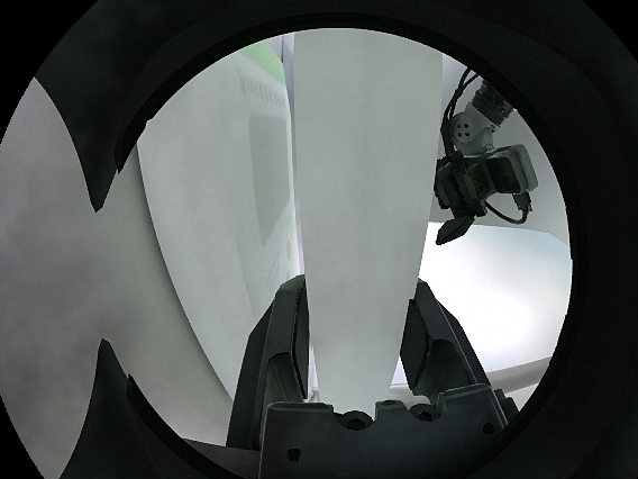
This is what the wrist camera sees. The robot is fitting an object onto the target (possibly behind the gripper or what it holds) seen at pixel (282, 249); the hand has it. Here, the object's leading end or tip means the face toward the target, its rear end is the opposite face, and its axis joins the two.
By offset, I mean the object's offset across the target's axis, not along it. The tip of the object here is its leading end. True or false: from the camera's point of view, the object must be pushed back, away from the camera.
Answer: True

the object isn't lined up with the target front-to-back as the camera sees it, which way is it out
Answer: forward, toward the camera

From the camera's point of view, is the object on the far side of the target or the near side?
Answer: The near side

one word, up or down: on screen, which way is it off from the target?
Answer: up

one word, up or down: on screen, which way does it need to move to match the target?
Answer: down
